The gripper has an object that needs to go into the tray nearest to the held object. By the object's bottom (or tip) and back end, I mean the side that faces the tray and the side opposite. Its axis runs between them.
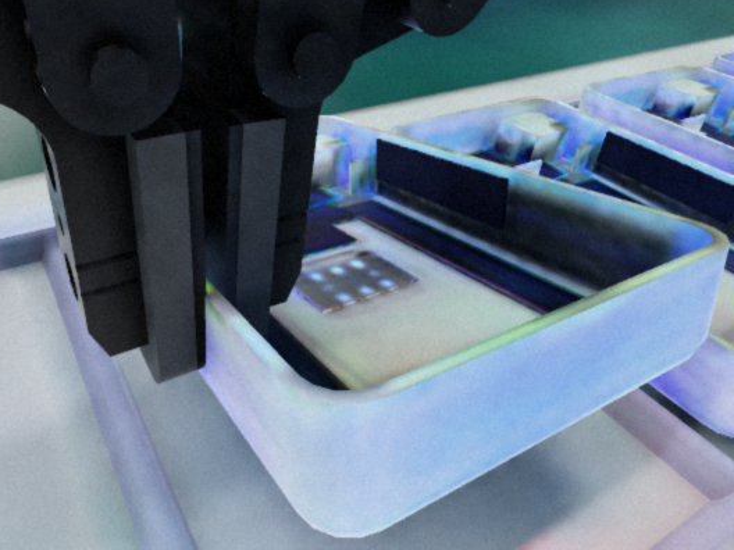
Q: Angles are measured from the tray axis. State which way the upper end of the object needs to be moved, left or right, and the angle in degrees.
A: Right, 7 degrees
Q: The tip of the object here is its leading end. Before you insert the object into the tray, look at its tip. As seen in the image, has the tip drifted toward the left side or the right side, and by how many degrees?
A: The right side, 7 degrees
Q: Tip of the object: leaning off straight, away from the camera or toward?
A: Toward
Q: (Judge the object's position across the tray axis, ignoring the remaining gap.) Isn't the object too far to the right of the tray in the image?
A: No
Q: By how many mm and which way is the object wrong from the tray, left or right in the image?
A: 2 mm left
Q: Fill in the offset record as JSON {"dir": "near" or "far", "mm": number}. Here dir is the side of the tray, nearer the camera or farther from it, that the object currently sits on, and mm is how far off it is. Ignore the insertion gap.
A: {"dir": "far", "mm": 3}
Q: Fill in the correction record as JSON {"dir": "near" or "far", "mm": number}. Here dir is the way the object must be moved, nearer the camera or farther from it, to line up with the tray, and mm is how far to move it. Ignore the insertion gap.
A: {"dir": "near", "mm": 3}
